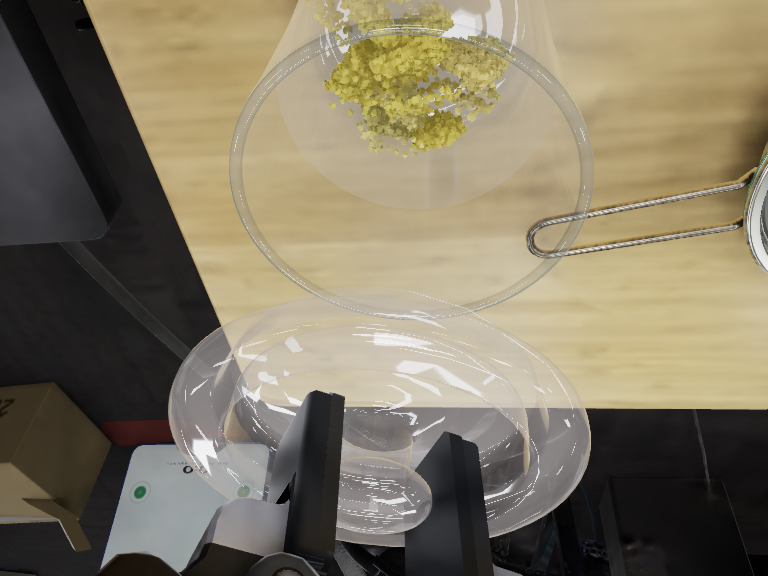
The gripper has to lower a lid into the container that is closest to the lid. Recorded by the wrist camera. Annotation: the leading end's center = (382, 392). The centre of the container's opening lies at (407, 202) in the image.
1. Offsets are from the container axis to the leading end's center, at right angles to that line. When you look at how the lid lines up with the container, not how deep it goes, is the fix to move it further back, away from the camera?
No
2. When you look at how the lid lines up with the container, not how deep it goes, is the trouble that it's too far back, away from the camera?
Yes
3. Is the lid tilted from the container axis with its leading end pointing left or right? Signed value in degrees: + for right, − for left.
1
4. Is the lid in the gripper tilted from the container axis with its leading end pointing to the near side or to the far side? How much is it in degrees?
0 degrees
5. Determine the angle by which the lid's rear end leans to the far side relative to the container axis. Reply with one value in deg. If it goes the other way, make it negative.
0
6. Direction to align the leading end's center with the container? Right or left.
right
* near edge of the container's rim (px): (422, 35)
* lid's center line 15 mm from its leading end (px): (375, 449)
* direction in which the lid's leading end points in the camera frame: [0.09, -0.71, 0.70]
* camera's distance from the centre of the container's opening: 15.2 cm
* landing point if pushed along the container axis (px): (391, 283)
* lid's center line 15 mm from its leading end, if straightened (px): (377, 449)
